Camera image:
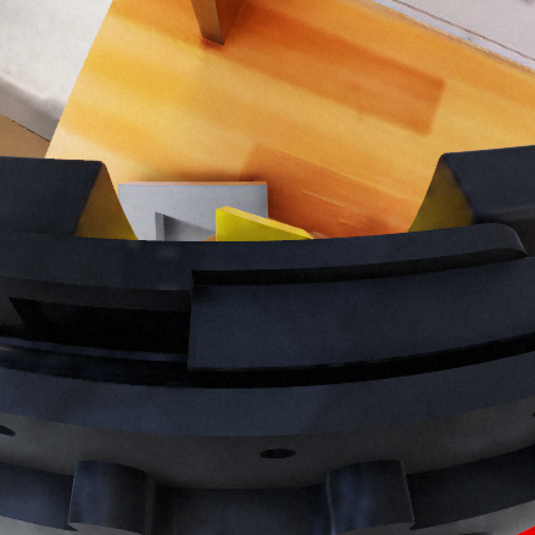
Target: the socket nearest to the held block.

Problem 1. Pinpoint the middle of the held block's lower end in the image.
(266, 272)
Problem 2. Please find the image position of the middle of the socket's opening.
(195, 274)
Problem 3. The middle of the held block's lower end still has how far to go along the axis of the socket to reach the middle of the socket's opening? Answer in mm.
Can't tell exactly from nearly end-on: probably 15 to 38 mm. A look from the side would settle it.
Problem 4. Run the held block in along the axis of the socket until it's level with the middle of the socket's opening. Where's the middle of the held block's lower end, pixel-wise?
(265, 256)
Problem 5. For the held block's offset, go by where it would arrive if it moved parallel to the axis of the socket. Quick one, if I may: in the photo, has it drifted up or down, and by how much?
Up, 8.0 mm
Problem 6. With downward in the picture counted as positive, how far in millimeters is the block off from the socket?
-8.0 mm
